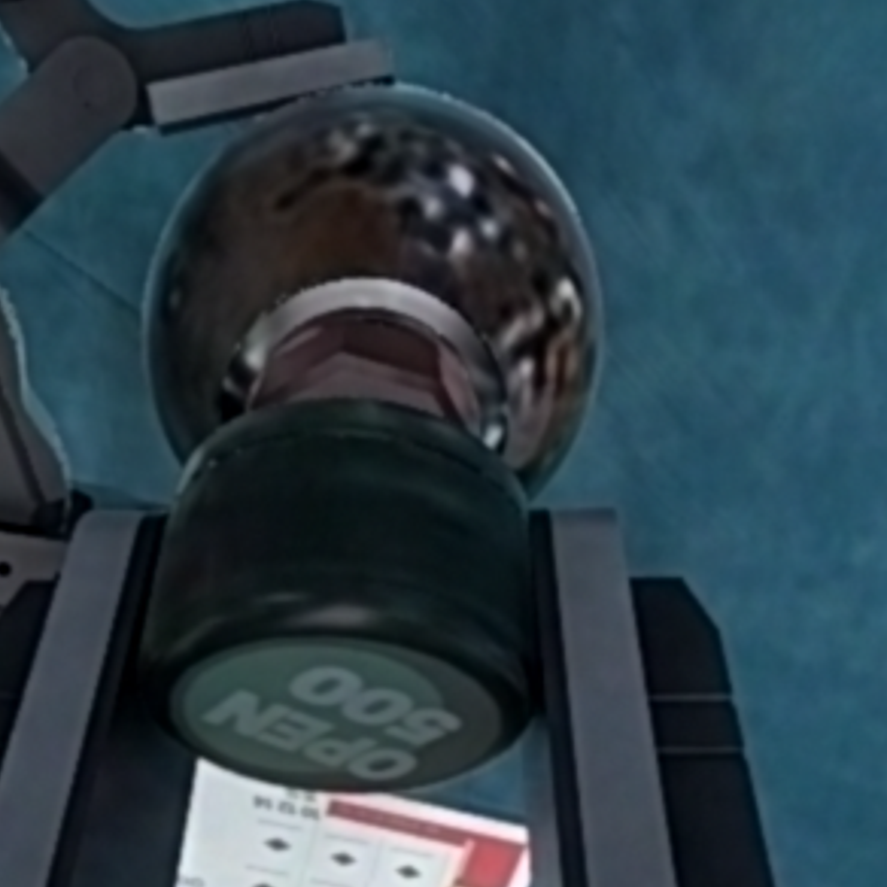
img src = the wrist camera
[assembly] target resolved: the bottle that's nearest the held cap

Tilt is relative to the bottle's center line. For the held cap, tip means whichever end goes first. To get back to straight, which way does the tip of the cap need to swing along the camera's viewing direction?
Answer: Away from the camera
